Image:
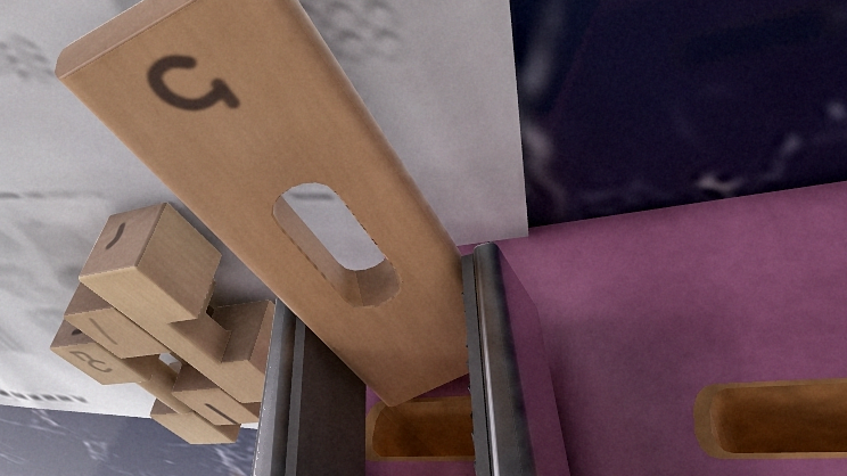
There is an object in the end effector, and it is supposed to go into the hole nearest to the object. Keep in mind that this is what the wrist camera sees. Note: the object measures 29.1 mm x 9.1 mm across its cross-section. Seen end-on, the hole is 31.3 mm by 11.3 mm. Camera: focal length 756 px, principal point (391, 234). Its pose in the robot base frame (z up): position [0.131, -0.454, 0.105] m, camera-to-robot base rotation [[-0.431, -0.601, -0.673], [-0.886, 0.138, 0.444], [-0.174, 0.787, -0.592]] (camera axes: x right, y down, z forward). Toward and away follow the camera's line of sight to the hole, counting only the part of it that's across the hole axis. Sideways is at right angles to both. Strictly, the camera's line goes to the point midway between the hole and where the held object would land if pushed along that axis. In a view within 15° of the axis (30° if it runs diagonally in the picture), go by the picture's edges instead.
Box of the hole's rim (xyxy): [372, 398, 524, 456]
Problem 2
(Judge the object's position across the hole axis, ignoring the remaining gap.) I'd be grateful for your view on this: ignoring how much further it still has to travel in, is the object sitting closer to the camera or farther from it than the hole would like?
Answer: farther
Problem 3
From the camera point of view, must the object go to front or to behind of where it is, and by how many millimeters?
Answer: To front, 10 mm
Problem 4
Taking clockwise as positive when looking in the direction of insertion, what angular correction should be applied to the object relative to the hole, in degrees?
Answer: 23°
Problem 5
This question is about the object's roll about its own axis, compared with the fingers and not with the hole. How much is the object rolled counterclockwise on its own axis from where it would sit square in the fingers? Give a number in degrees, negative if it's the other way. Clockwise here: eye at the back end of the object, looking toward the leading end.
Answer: 15
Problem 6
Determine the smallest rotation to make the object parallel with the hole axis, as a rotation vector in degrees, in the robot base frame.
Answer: [0, 1, 0]
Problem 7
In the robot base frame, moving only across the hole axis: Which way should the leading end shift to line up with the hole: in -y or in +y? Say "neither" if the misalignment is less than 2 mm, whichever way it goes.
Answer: neither
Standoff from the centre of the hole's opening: 0.002 m
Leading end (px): (445, 364)
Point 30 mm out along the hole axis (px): (375, 349)
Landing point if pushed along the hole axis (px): (449, 369)
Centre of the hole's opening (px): (445, 427)
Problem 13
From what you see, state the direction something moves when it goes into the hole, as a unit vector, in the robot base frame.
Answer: [-1.00, 0.00, 0.00]
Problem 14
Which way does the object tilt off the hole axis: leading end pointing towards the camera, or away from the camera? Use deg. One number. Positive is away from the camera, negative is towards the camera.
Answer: 1
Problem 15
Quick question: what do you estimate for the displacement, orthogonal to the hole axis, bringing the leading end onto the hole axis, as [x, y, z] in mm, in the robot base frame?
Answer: [0.0, -1.0, 12.7]
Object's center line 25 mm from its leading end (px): (391, 298)
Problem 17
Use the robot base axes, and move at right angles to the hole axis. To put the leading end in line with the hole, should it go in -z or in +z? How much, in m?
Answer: 0.013 m +z
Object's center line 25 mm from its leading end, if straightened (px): (391, 295)
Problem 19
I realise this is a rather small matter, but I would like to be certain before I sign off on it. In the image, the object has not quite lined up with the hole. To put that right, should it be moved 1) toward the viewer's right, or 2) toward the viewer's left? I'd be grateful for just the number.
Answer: 2
